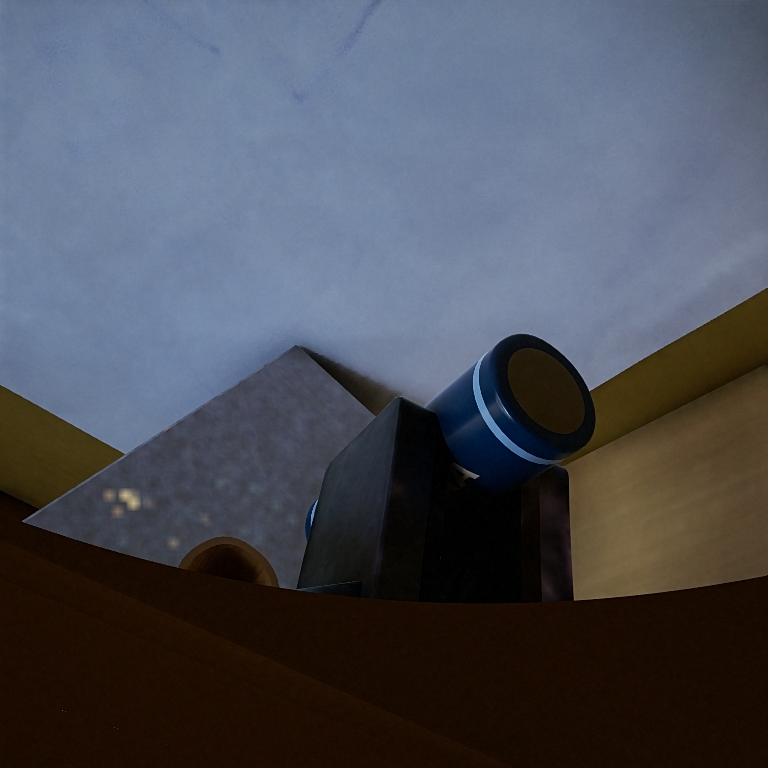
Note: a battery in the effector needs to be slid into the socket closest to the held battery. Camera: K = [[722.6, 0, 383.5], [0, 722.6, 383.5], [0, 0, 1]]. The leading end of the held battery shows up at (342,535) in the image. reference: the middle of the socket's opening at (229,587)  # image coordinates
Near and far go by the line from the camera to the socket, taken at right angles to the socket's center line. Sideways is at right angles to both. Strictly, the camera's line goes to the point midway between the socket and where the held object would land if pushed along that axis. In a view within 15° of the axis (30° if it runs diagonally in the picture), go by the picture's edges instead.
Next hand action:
Swing the battery's rear end 6 degrees to the left and 5 degrees away from the viewer, pivoting on its leading end. Move the battery 9.5 mm to the left. Then guide it straight in.
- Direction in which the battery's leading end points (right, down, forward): [-0.49, 0.49, 0.72]
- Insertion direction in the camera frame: [-0.45, 0.61, 0.65]
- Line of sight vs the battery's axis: 34 degrees
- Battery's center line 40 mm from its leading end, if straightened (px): (481,375)
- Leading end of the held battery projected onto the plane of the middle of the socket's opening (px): (270,618)
